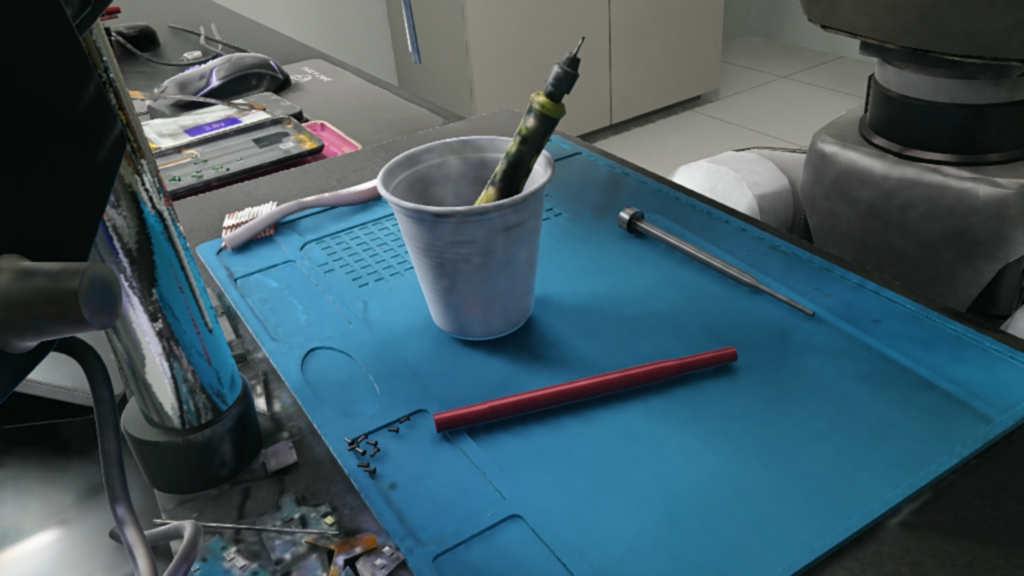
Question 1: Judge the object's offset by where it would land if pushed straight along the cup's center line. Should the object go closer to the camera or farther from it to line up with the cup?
Closer

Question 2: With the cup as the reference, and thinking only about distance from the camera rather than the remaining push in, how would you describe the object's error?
Further from the camera than the target

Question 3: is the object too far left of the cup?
yes

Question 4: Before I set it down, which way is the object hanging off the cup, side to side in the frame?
Left

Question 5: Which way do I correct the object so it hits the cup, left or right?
right
